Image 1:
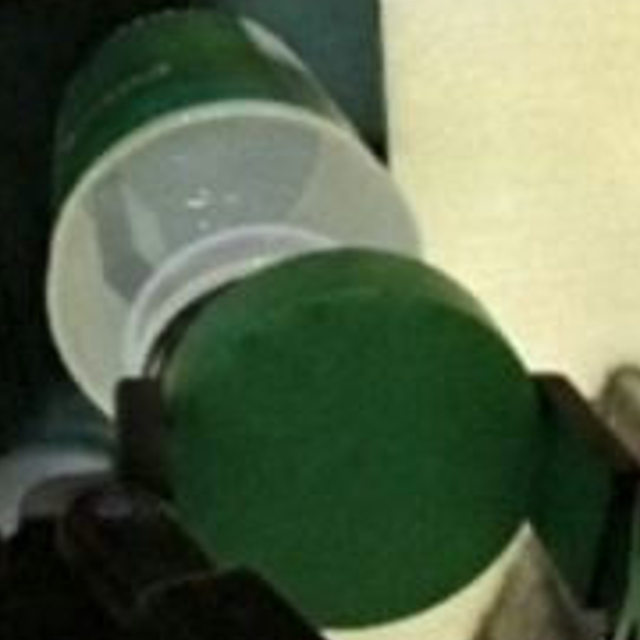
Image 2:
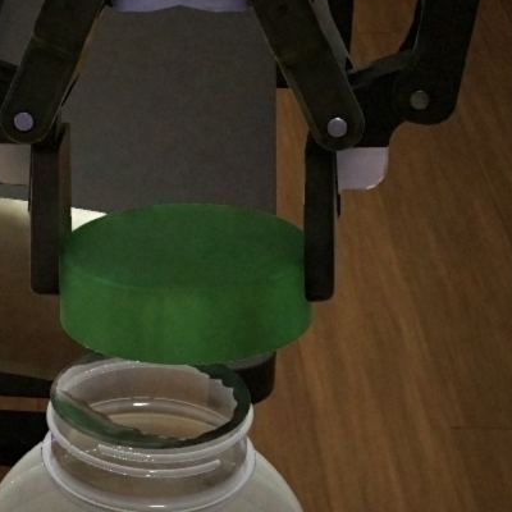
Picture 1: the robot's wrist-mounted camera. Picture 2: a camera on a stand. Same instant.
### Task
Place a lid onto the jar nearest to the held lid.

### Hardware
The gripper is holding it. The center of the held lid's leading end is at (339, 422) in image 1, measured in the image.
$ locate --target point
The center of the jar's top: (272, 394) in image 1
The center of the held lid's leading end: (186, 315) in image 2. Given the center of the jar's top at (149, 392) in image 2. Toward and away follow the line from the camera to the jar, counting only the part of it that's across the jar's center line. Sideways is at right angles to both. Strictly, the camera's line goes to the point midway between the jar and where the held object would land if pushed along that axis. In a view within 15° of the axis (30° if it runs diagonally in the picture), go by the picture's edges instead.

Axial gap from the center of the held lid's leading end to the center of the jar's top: 19 mm
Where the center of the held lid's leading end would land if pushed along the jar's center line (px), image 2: (183, 382)
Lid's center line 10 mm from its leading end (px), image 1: (350, 451)
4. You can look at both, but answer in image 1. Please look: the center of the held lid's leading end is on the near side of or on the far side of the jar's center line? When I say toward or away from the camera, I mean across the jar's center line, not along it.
Near side
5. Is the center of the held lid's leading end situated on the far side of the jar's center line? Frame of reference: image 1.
No
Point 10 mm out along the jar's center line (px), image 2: (150, 357)
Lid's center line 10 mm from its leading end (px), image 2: (185, 276)
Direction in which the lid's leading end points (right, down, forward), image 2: [0.04, 0.94, 0.34]
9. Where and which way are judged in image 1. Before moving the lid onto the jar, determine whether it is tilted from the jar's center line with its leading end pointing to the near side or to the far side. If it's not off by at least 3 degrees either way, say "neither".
Far side
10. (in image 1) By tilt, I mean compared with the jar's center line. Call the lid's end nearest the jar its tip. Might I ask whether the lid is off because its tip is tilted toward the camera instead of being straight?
No
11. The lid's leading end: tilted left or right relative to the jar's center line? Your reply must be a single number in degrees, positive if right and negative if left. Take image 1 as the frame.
+1
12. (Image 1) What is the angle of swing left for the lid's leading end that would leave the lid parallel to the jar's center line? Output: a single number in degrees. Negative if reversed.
+1
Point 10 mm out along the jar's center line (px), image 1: (282, 425)
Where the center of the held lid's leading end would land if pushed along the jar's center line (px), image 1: (316, 364)
